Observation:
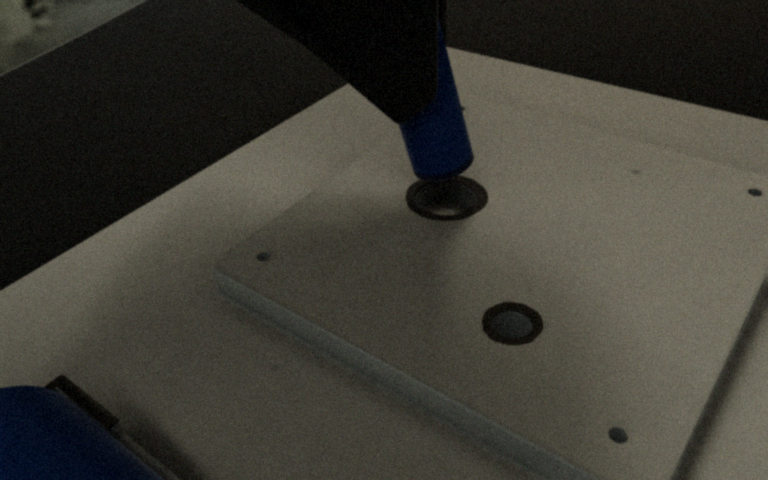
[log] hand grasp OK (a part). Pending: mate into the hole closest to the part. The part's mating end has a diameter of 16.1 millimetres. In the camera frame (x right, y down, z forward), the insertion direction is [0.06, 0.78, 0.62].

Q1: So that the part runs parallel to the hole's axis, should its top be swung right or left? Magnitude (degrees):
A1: 13.6° right

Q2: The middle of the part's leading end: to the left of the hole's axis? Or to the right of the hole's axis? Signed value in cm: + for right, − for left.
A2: 0.0

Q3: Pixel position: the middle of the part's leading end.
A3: (443, 165)

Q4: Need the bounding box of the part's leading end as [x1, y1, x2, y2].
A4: [414, 148, 474, 182]

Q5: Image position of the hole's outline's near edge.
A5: (445, 215)

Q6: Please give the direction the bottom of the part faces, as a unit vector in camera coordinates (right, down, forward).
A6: [0.29, 0.77, 0.57]

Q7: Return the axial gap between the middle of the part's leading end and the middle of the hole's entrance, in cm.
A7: 1.0

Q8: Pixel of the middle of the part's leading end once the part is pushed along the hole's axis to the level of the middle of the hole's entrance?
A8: (443, 196)

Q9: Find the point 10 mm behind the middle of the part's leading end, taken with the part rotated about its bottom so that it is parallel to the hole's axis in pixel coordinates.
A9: (443, 131)
